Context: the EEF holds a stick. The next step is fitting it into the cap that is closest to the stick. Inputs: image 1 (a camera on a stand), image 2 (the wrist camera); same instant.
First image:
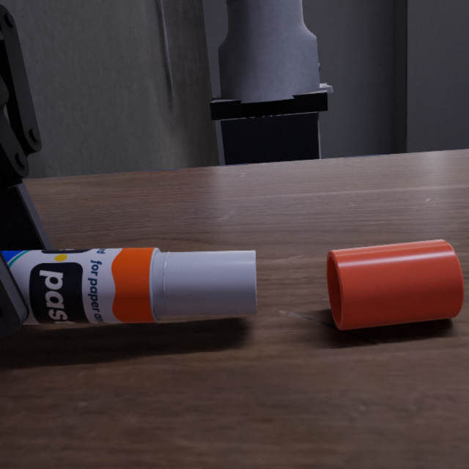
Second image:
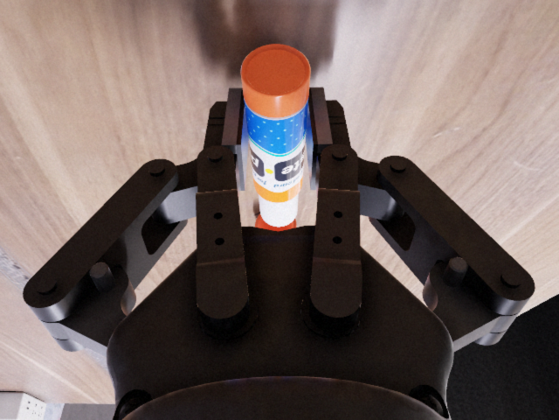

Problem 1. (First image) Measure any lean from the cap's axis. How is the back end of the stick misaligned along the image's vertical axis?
Tilted up
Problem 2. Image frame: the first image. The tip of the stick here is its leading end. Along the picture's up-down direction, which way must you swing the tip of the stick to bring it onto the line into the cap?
Upward
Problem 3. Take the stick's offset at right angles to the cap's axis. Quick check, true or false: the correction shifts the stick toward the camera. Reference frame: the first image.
True
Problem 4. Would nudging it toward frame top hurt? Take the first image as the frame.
Yes
